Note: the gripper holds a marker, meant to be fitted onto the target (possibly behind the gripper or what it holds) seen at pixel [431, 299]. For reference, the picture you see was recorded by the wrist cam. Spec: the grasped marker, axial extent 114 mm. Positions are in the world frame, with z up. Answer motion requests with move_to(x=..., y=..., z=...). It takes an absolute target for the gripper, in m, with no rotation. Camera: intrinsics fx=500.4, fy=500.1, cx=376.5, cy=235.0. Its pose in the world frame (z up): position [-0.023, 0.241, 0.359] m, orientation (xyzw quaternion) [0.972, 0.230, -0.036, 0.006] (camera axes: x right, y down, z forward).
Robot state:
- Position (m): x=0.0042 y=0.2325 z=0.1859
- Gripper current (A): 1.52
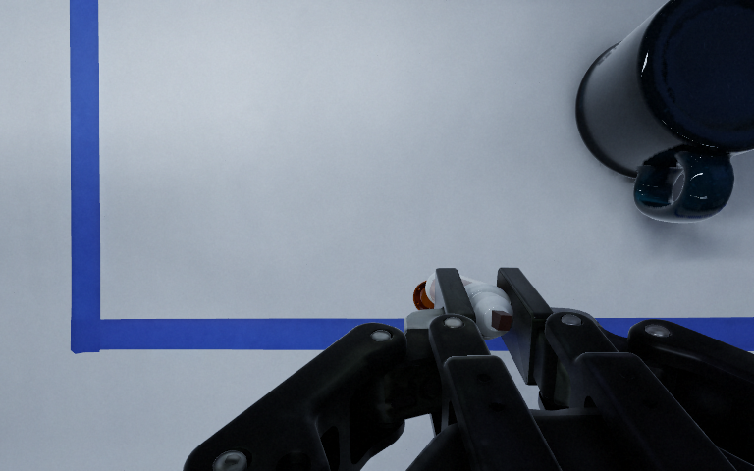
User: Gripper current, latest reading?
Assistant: 1.52 A
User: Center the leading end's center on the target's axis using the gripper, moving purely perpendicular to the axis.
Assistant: move_to(x=0.0019, y=0.2247, z=0.1859)
